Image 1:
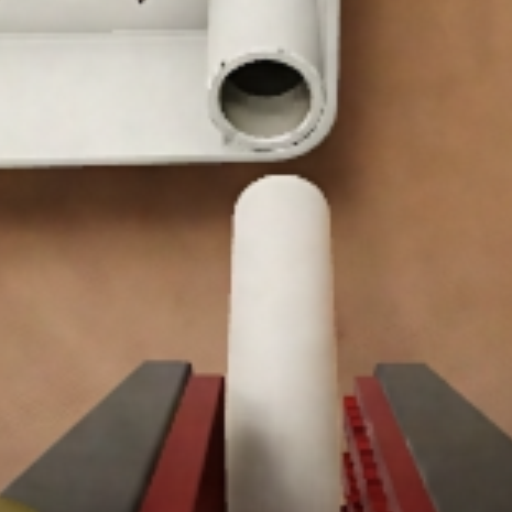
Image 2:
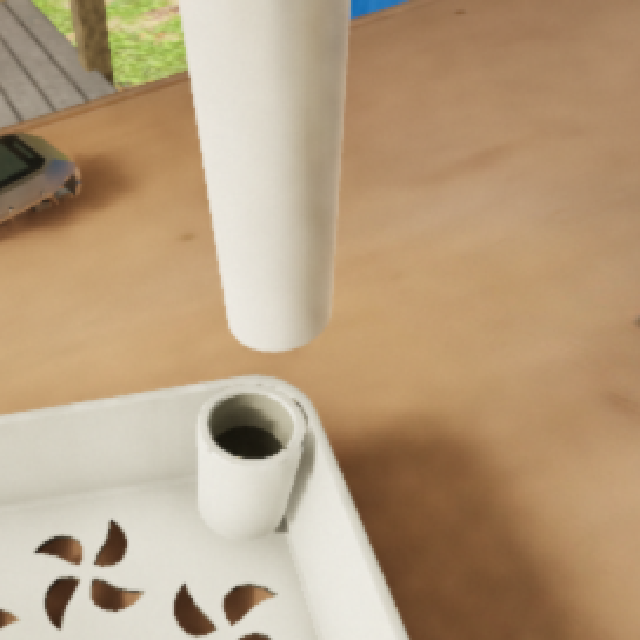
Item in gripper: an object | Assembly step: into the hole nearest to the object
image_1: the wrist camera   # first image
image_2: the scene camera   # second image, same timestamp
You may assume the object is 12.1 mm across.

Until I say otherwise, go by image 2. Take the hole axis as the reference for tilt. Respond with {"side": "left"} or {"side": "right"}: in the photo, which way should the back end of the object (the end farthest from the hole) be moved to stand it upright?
{"side": "right"}
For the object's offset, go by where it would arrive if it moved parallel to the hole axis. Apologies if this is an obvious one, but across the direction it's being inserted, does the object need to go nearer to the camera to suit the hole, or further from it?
nearer
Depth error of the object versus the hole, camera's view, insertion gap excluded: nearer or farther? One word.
farther
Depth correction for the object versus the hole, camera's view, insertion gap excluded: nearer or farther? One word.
nearer
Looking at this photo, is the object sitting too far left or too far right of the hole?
It's sitting too far right.
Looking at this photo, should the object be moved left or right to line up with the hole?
It should be moved left.
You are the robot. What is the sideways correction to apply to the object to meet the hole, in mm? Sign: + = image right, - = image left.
-1.4 mm
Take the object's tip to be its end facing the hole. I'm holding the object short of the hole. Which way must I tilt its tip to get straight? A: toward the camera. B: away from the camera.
A
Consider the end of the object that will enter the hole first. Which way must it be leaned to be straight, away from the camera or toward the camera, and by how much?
Toward the camera, 3°
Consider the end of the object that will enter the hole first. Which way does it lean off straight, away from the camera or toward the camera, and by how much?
Away from the camera, 3°
